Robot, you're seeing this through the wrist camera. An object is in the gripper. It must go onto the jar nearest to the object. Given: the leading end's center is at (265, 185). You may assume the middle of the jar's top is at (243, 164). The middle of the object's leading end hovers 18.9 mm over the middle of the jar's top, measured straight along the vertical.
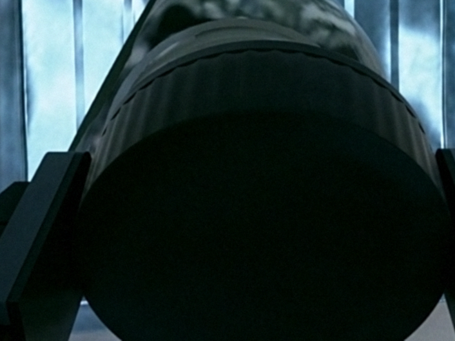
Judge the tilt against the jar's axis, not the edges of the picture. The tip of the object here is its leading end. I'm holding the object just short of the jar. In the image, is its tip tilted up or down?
Up
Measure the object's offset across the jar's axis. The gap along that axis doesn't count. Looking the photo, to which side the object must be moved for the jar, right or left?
Left
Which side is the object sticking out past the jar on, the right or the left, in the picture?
right
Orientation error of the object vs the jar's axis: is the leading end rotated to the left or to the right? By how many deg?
right, 6°
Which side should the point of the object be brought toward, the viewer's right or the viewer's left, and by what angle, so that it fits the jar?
The viewer's left, 6°
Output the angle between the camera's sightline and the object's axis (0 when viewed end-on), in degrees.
41°
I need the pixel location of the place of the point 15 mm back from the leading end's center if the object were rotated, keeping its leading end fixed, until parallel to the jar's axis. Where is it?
(275, 207)
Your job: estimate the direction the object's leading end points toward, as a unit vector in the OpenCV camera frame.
[-0.03, -0.48, 0.88]
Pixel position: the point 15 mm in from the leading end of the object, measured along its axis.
(264, 244)
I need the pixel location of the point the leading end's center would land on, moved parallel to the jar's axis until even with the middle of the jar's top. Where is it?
(256, 163)
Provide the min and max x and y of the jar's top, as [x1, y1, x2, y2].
[113, 36, 368, 291]
